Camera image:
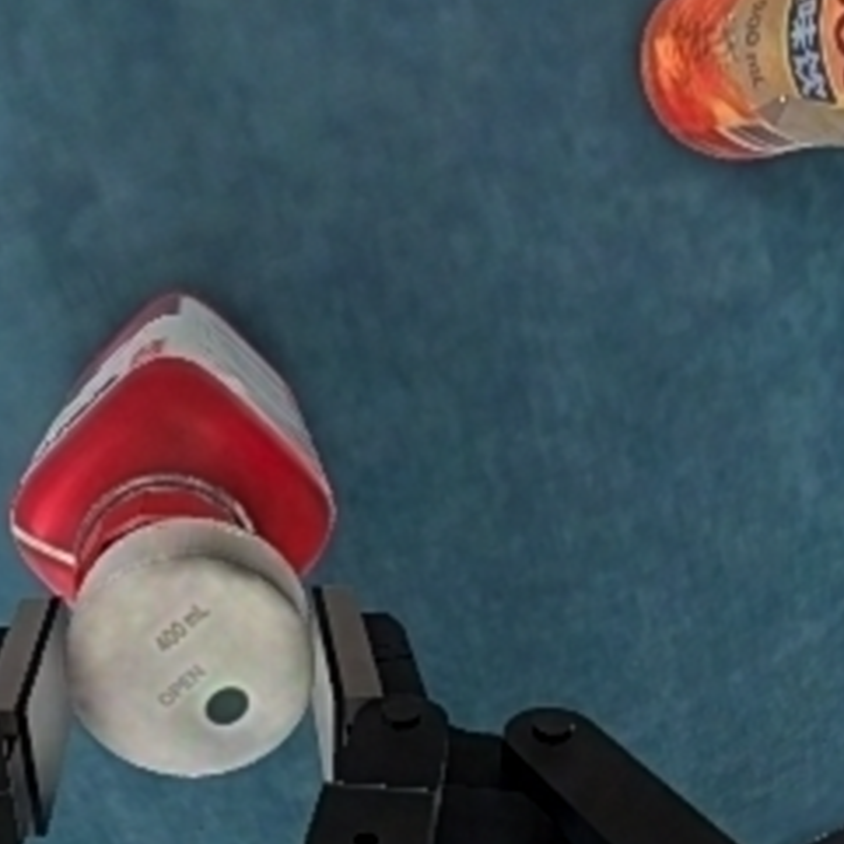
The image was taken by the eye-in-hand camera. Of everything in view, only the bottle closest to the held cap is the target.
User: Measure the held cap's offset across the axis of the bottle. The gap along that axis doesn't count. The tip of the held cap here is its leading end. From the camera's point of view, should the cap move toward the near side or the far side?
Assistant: Toward the far side.
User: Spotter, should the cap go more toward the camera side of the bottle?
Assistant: No
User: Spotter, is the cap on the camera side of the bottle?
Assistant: Yes
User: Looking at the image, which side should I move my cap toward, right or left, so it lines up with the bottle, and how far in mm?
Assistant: Left, 5 mm
